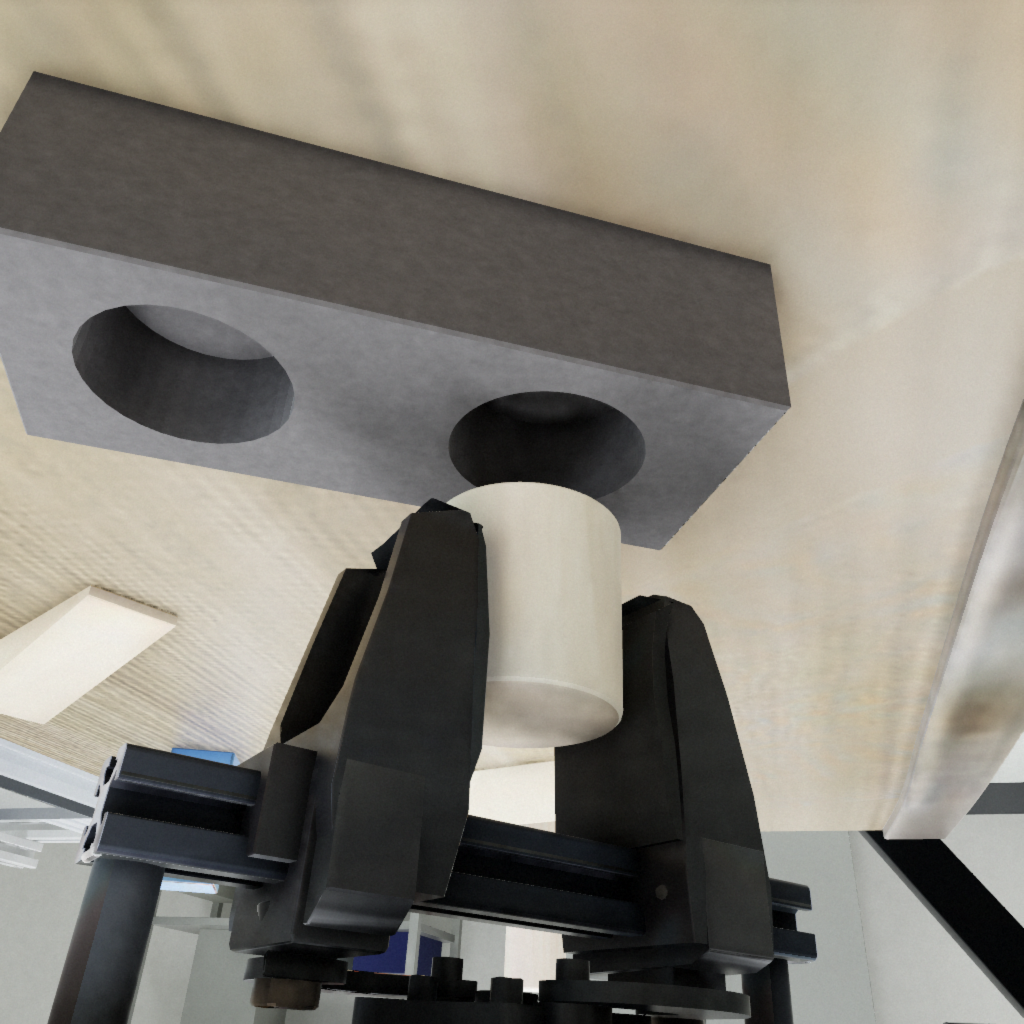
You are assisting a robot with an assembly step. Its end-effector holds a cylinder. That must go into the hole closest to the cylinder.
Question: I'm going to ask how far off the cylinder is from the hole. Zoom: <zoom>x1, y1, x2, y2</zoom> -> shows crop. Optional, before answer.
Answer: <zoom>230, 270, 780, 820</zoom>
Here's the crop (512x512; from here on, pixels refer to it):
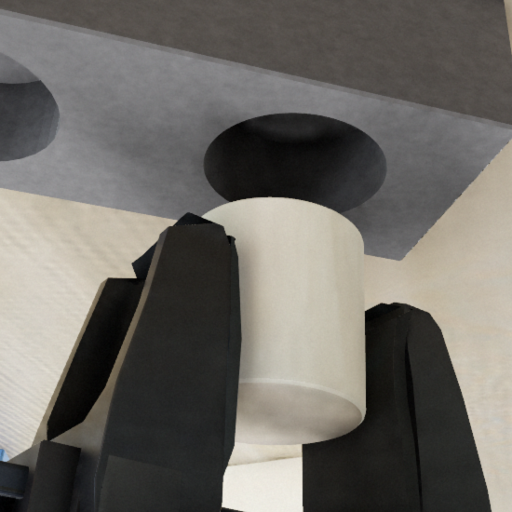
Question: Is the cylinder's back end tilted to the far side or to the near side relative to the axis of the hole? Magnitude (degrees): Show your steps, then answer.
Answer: If it were straight, the cylinder would be seen about 60° from end-on
It's seen about 60° from end-on
Its back end leans 60 - 60 = 0°
Answer: 0°
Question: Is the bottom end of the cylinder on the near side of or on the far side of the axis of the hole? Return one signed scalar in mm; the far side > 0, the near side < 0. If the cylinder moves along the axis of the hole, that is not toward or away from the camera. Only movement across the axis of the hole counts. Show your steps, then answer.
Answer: Leading end at (276, 244), hole at (294, 171)
Gap along the axis ≈ 14.0 mm
Pushed straight in, it lands at (279, 175)
Its miss has a component of 4.8 px to the far side
Scale that way ≈ 3.25 px/mm
Offset = 4.8 / 3.25 = 1.5 mm
Answer: 1.5
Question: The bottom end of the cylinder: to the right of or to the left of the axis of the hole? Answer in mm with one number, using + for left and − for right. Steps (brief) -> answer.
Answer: Leading end at (276, 244), hole at (294, 171)
Gap along the axis ≈ 14.0 mm
Pushed straight in, it lands at (279, 175)
Its miss has a component of 15.4 px left
Scale that way ≈ 5.68 px/mm
Offset = 15.4 / 5.68 = 2.7 mm
Answer: 2.7
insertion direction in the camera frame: [0.05, -0.85, 0.52]
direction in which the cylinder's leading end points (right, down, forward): [0.05, -0.85, 0.52]
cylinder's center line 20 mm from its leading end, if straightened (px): (271, 355)
